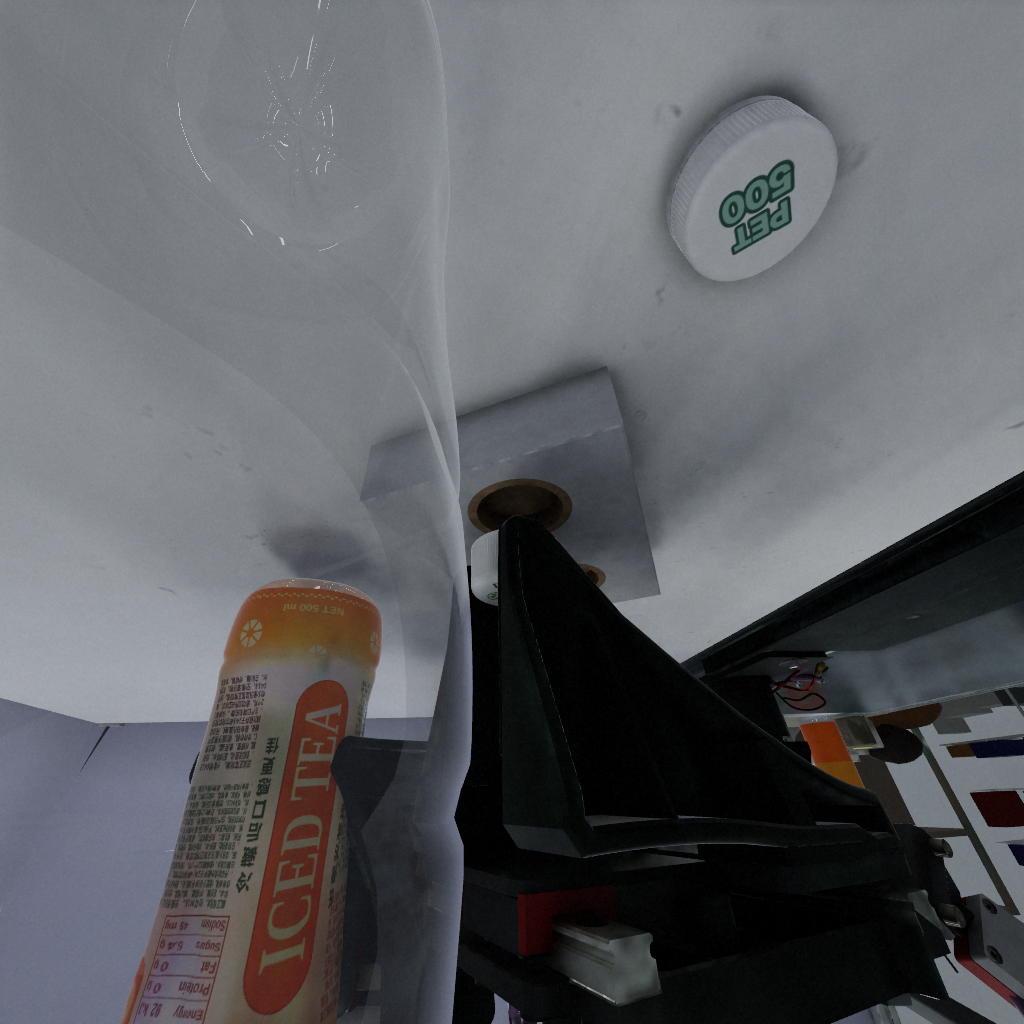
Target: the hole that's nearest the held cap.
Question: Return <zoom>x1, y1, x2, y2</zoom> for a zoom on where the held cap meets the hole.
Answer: <zoom>440, 420, 610, 590</zoom>
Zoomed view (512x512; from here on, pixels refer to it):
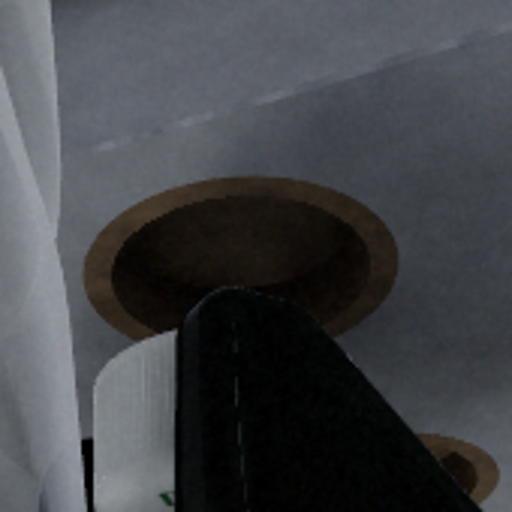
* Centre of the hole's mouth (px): (241, 277)
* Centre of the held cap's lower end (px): (228, 392)
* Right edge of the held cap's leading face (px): (362, 385)
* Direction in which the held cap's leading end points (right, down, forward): [-0.03, -0.83, 0.55]
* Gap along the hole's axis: 16 mm
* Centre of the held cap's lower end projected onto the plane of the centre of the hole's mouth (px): (221, 279)

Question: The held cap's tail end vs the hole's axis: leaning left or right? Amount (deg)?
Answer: Left, 1°
